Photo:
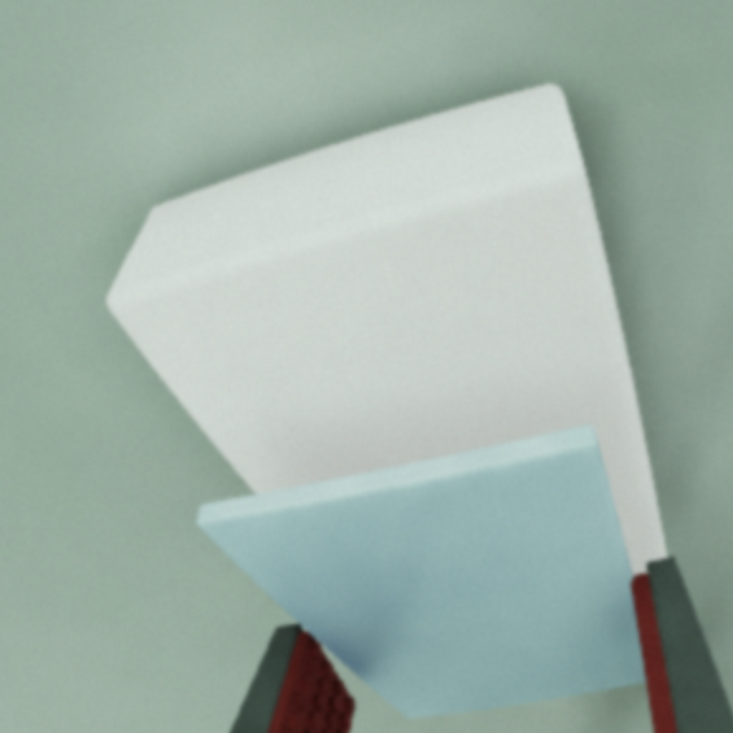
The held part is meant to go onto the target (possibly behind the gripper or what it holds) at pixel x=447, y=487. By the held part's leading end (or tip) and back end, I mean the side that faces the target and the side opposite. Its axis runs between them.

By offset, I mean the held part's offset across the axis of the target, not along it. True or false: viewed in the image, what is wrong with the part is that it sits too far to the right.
True
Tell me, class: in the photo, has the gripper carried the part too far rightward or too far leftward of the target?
It has carried it too far rightward.
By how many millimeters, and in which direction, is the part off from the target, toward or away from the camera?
16 mm away from the camera
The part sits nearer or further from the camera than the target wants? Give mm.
Further, 16 mm.
